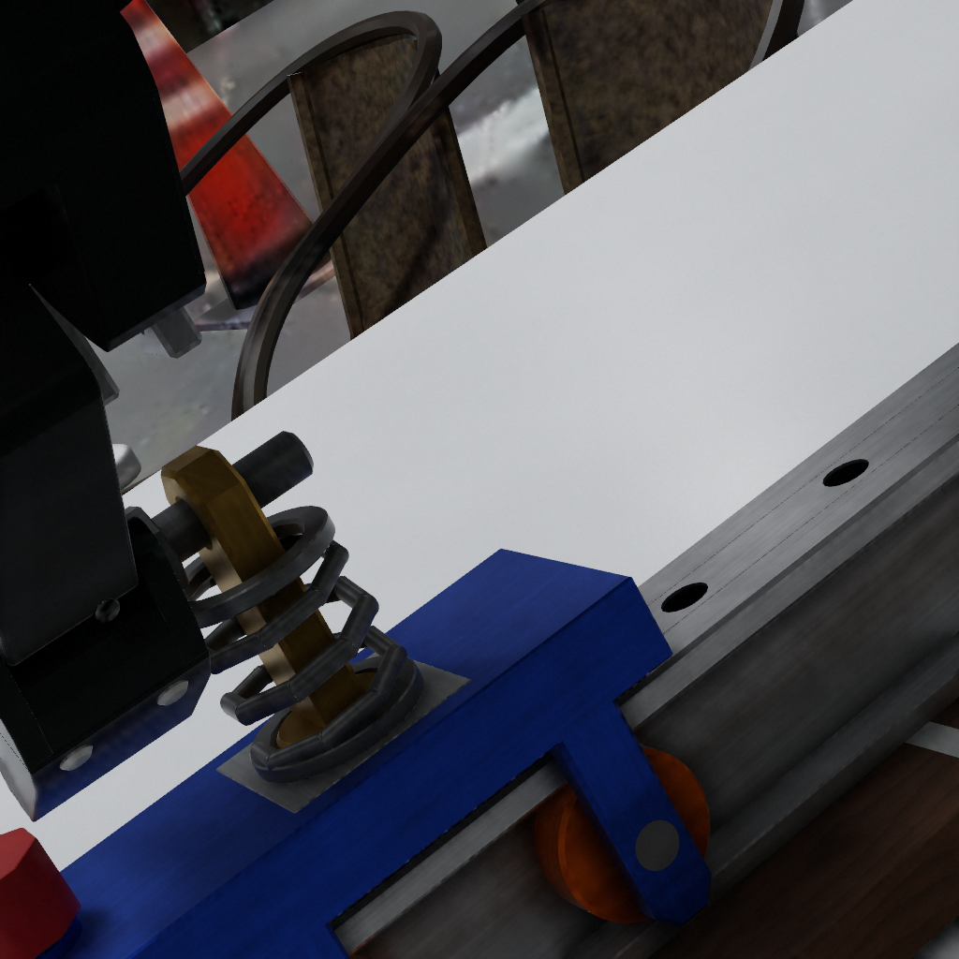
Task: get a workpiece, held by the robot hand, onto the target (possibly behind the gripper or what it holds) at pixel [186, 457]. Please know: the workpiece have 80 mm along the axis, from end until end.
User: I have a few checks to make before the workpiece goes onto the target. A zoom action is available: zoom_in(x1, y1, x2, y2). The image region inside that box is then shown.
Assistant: zoom_in(0, 280, 260, 540)
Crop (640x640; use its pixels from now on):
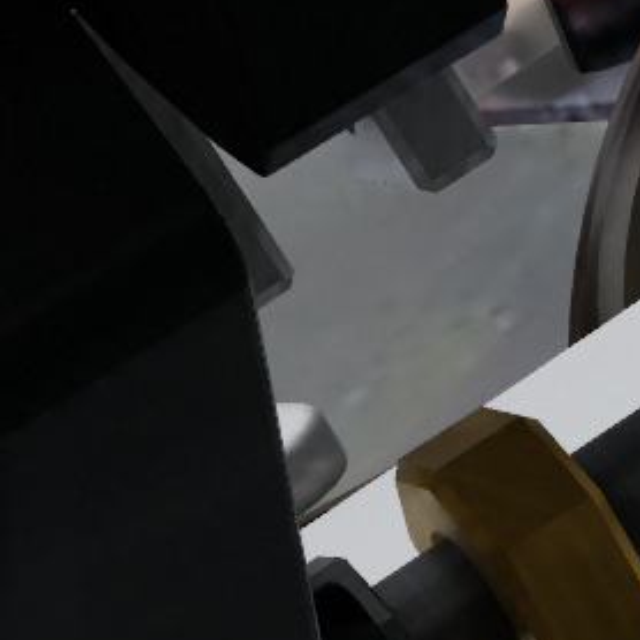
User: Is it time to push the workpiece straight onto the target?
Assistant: No. Swing the workpiece's top 2° right and 5° closer to the camera, pivoting on its leading end. Then slide it straight on.
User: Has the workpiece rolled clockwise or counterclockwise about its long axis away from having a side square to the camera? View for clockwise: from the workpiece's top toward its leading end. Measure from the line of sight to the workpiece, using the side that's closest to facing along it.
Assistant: counterclockwise
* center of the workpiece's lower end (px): (333, 232)
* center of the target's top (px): (459, 437)
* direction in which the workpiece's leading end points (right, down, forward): [0.51, 0.83, 0.23]
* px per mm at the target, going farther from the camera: 3.8
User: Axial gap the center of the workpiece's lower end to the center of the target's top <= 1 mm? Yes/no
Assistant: no
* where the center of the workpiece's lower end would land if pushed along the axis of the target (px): (457, 439)
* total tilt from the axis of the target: 5°
